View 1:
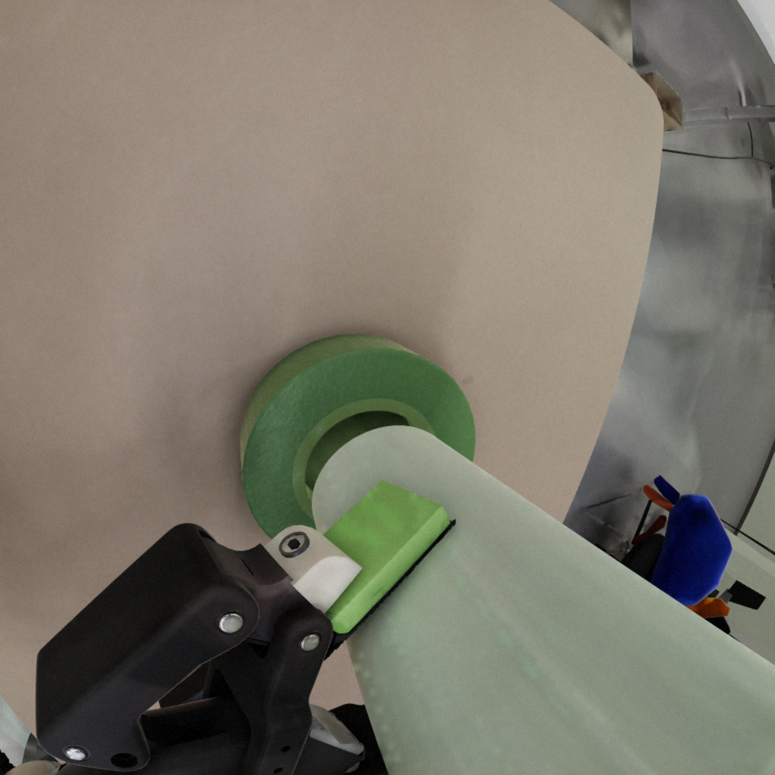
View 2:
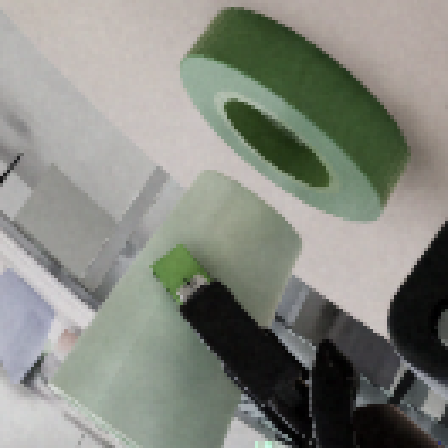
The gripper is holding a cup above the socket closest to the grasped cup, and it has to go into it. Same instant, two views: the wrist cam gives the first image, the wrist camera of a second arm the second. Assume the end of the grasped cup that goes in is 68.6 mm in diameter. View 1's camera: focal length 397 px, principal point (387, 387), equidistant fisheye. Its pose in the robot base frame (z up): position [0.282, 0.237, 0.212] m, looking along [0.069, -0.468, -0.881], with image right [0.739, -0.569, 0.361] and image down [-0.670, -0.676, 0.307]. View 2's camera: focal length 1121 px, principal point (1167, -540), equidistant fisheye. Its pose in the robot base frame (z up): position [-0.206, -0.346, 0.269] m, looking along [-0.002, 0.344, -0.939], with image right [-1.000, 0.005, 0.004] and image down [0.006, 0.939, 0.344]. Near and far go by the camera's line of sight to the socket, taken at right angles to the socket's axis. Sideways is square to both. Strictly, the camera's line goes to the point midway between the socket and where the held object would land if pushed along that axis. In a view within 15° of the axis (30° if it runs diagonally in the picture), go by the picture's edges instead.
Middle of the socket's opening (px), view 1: (369, 471)
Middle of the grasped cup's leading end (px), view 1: (385, 492)
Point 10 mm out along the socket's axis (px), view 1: (375, 480)
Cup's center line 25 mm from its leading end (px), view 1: (407, 525)
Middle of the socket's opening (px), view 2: (276, 145)
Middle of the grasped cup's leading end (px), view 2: (252, 208)
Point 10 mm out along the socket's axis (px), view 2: (268, 158)
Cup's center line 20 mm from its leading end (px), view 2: (236, 236)
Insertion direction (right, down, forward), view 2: [0.00, -0.34, 0.94]
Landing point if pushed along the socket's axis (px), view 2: (283, 158)
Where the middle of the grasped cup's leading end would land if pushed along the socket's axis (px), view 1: (358, 453)

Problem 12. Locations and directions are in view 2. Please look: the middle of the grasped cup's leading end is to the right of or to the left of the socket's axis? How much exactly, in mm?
7.0 mm right

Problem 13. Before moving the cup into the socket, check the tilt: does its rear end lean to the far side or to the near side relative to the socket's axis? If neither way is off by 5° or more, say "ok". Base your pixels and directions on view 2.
ok

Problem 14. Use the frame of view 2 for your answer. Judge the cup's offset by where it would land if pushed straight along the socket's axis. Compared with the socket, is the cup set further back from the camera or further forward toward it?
Further back

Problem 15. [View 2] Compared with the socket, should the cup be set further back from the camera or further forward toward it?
Further forward

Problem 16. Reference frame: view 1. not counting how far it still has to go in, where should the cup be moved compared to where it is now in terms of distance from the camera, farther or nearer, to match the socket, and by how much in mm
farther, 13.1 mm

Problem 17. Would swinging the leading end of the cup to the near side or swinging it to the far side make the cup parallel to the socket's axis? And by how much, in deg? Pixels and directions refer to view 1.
1° to the near side
